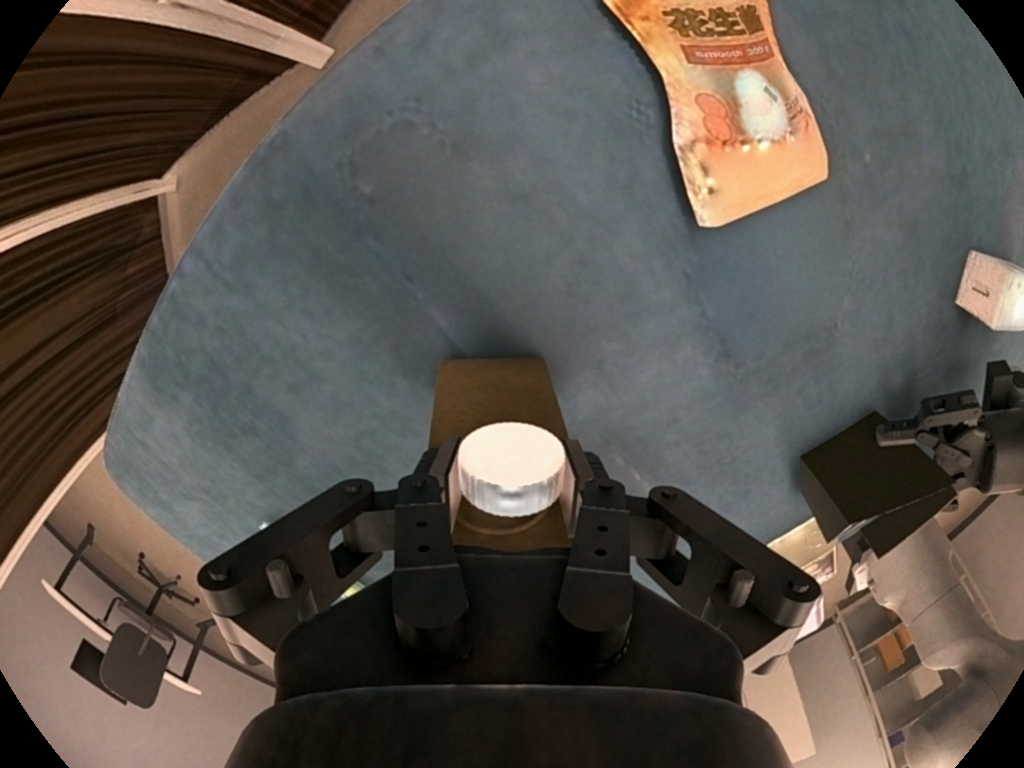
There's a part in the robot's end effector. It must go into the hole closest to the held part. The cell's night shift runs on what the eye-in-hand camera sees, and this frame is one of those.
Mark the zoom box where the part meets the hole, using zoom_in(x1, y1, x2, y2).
zoom_in(410, 440, 610, 640)
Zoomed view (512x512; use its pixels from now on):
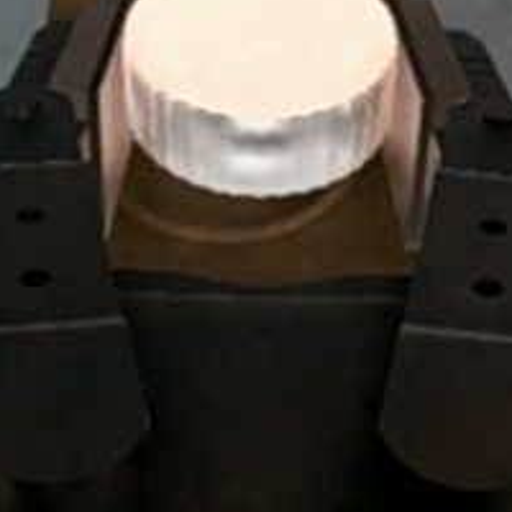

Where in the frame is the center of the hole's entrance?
[225, 131]

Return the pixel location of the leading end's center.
[259, 102]

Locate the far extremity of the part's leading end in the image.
[257, 24]

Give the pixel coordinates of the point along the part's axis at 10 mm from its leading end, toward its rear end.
[260, 49]

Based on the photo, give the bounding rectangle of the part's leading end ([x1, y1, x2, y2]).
[126, 24, 390, 197]

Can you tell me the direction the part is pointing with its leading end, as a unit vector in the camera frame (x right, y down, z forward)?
[-0.02, 0.89, 0.46]

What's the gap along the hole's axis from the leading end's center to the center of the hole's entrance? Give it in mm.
11.9 mm

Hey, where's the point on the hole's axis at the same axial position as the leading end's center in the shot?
[225, 78]

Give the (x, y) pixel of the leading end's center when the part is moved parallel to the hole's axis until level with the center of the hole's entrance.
[257, 154]

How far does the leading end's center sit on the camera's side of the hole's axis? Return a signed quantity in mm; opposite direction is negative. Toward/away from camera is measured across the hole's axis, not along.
+4.9

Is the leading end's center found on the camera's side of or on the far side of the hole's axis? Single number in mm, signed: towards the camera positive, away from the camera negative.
+4.9

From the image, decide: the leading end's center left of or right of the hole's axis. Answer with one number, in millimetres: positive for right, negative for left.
+5.0

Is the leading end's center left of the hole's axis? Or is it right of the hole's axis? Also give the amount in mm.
5.0 mm right

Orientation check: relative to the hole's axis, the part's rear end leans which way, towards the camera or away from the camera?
away

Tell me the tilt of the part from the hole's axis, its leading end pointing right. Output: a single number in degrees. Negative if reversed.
0
